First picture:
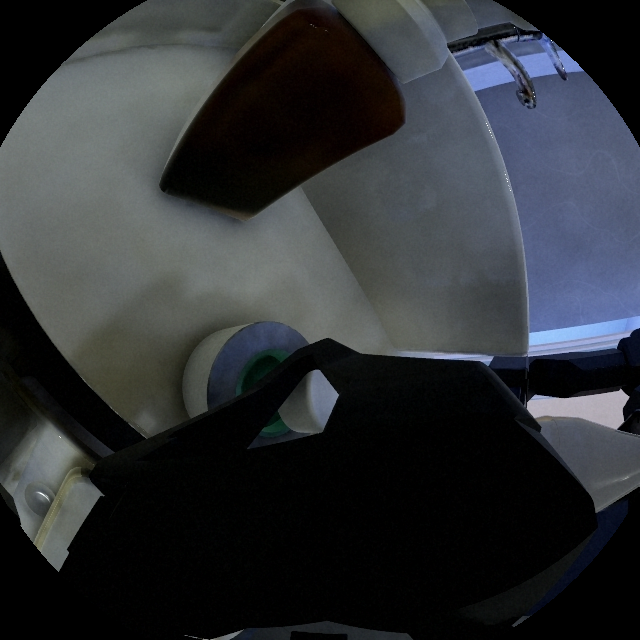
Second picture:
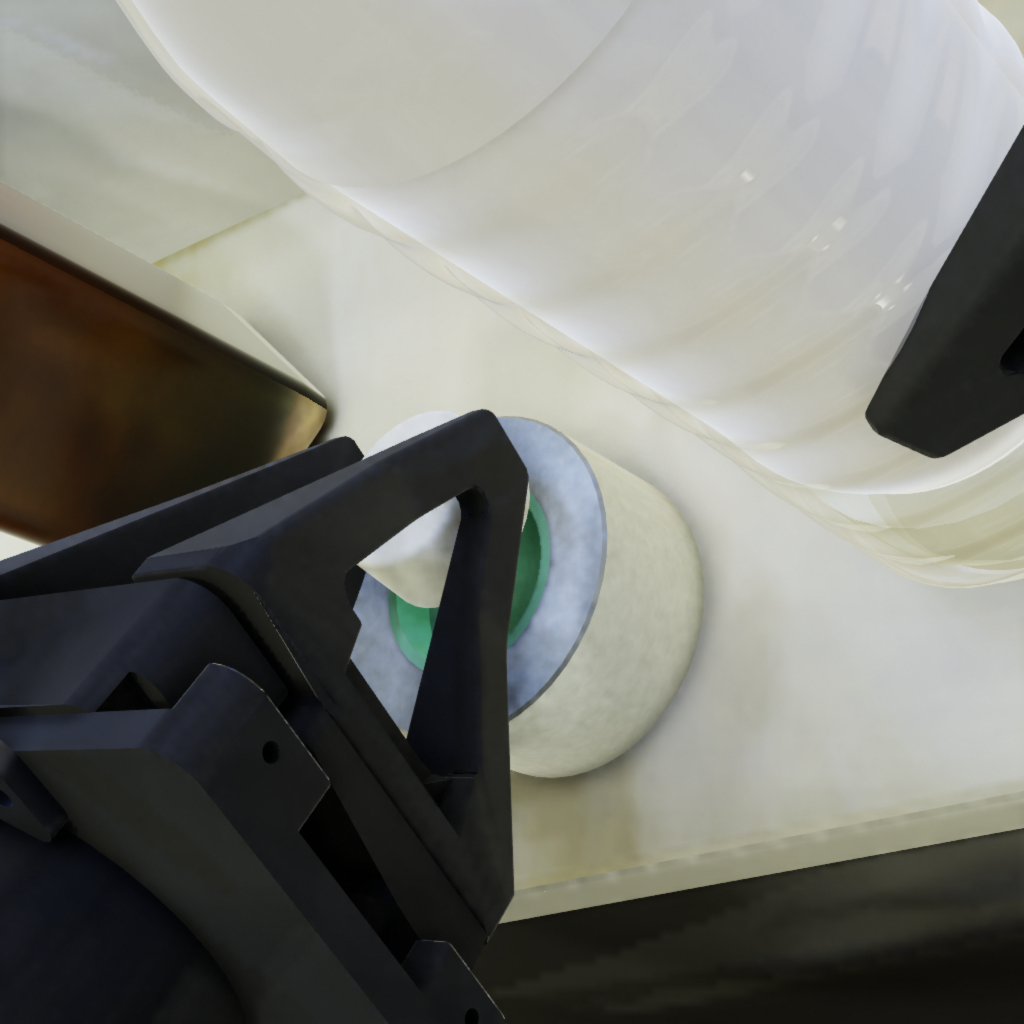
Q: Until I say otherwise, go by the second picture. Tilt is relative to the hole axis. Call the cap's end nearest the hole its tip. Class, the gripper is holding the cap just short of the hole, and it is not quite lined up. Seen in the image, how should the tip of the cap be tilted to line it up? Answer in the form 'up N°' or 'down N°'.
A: up 10°
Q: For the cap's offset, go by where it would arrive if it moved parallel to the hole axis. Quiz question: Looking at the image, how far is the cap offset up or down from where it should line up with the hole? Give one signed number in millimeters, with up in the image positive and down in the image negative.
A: +6 mm
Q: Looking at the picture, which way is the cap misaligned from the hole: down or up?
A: Up
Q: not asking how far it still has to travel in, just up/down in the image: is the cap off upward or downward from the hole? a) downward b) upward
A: b
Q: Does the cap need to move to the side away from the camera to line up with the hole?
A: Yes
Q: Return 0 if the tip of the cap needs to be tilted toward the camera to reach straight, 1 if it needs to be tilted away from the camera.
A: 1
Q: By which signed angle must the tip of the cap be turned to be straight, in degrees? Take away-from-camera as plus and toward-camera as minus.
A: +6°
